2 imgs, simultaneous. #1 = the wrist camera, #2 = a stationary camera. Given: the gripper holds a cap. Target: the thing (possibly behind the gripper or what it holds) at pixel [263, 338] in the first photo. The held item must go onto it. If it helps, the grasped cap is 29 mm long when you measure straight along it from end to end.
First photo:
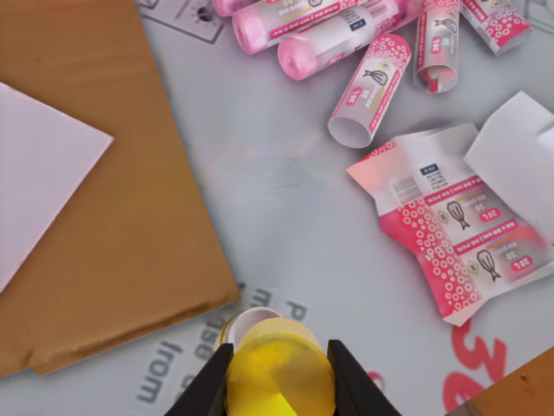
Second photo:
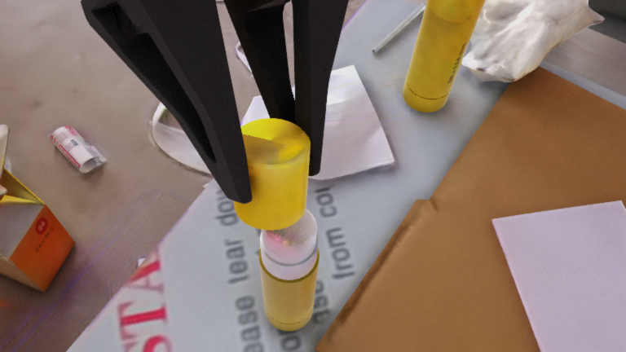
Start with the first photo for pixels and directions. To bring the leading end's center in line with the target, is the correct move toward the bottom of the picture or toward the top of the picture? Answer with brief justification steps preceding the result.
Leading end at (279, 362), target at (263, 338)
Gap along the axis ≈ 7.2 mm
Pushed straight on, it lands at (274, 362)
Its miss has a component of 24.2 px toward the bottom of the picture
Scale that way ≈ 3.39 px/mm
Offset = 24.2 / 3.39 = 7.1 mm
Answer: up
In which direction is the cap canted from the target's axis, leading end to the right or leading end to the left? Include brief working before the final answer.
Leading end at (279, 362)
20 mm back along its center line: (279, 381)
If it were straight, that would be at (293, 362)
The difference has a component of 13.1 px to the left
At about 3.98 px/mm, that's 13.1 / 3.98 = 3.3 mm
Its rear end leans asin(3.3 / 20) = 9° that way, so its leading end points to the right
Answer: right
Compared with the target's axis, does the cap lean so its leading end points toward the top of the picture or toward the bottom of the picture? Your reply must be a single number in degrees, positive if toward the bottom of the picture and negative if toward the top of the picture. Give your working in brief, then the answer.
Leading end at (279, 362)
20 mm back along its center line: (279, 381)
If it were straight, that would be at (293, 362)
The difference has a component of 19.3 px toward the bottom of the picture
At about 4.37 px/mm, that's 19.3 / 4.37 = 4.4 mm
Its rear end leans asin(4.4 / 20) = 13° that way, so its leading end points toward the top of the picture
Answer: -13
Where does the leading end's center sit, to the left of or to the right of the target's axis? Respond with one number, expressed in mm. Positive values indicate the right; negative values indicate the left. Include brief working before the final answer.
Leading end at (279, 362), target at (263, 338)
Gap along the axis ≈ 7.2 mm
Pushed straight on, it lands at (274, 362)
Its miss has a component of 11.8 px to the right
Scale that way ≈ 3.16 px/mm
Offset = 11.8 / 3.16 = 3.7 mm
Answer: 3.7
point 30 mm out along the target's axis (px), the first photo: (280, 331)
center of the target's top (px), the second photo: (289, 222)
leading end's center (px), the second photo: (270, 203)
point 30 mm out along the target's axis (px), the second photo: (290, 180)
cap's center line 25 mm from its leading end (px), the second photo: (270, 149)
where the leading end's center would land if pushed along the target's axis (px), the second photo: (270, 212)
